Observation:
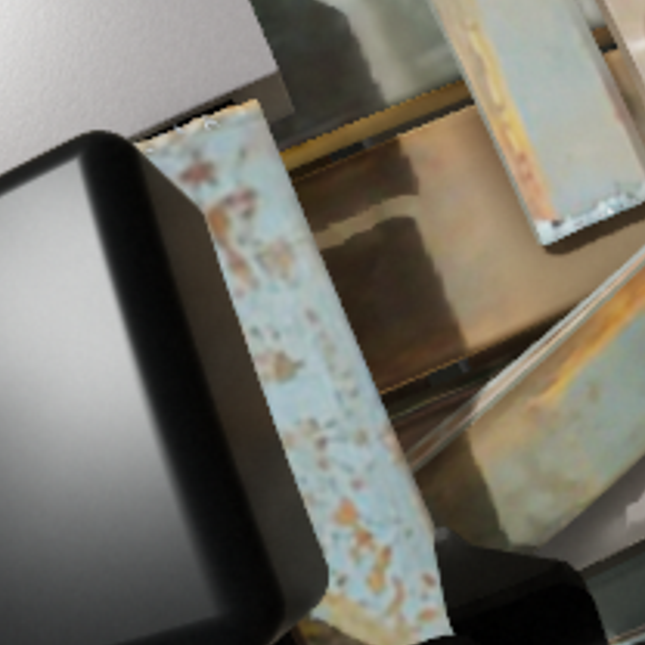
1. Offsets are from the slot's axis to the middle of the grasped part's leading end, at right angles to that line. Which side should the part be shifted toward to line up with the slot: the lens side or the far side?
the far side
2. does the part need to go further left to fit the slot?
yes
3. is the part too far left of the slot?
no
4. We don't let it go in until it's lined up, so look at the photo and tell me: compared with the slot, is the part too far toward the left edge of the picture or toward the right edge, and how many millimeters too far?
Toward the right edge, 4 mm
